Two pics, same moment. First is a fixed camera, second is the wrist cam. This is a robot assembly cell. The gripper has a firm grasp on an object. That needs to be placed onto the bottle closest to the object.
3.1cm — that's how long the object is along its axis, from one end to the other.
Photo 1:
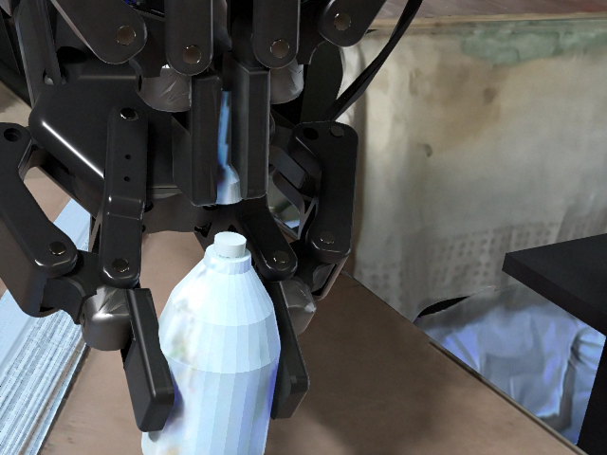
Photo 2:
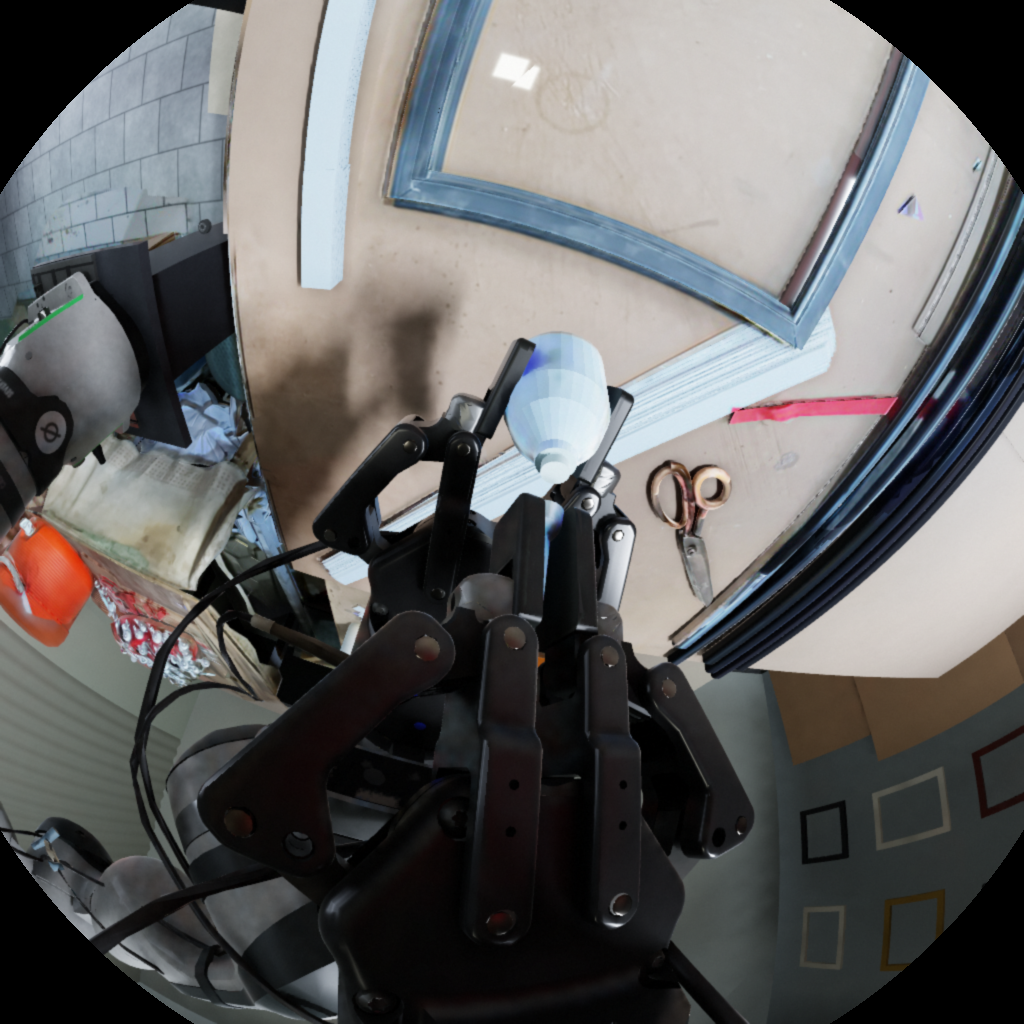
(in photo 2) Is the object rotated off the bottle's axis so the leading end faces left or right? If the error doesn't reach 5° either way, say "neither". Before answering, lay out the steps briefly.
Leading end at (543, 514)
10 mm back along its center line: (541, 541)
If it were straight, that would be at (540, 539)
The difference has a component of 0.6 px right
At about 3.53 px/mm, that's 0.6 / 3.53 = 0.2 mm
Its tail end leans asin(0.2 / 10) = 1° that way, so its leading end points left
Answer: neither

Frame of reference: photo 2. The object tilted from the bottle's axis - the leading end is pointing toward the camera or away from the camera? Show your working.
Leading end at (543, 514)
10 mm back along its center line: (541, 541)
If it were straight, that would be at (540, 539)
The difference has a component of 1.5 px away from the camera
At about 2.27 px/mm, that's 1.5 / 2.27 = 0.7 mm
Its tail end leans asin(0.7 / 10) = 4° that way, so its leading end points toward the camera
Answer: toward

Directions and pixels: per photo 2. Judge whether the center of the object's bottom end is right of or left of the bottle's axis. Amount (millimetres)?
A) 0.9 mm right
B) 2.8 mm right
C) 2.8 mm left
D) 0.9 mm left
C

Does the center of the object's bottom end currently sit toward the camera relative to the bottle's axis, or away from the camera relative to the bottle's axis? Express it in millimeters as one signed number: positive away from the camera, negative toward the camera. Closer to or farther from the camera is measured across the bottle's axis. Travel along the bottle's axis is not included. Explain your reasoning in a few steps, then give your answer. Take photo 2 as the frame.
Photo 2: leading end at (543, 514), bottle at (555, 473)
Photo 1: leading end at (220, 195), bottle at (230, 238)
Let g be the gap along the axis, d the offset away from photo 2's camera, and s the offset to the right in photo 2
s ≈ -2.8 mm
In photo 2 it looks 12.4 mm out along the axis: 0.65 g + 0.76 d + 0.01 s = 12.4
In photo 1 it looks 11.8 mm out along the axis: 0.91 g + 0.28 d - 0.31 s = 11.8
Solving: g = 9.5 mm, d = 8.2 mm
Answer: 8.2

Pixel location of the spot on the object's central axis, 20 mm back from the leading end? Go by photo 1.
(224, 129)

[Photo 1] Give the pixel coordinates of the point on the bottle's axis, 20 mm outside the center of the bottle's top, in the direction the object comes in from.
(239, 173)

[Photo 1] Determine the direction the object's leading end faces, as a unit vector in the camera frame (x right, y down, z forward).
[-0.08, 0.92, 0.38]

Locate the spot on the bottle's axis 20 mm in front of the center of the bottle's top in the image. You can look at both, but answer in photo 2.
(552, 521)

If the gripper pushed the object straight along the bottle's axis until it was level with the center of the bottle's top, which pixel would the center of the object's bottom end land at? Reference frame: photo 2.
(544, 492)

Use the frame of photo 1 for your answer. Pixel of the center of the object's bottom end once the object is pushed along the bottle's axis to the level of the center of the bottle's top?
(217, 225)

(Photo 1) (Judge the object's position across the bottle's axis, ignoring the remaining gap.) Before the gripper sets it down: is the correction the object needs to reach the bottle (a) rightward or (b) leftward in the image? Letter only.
a

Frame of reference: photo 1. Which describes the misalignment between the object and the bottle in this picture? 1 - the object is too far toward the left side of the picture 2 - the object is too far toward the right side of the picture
1
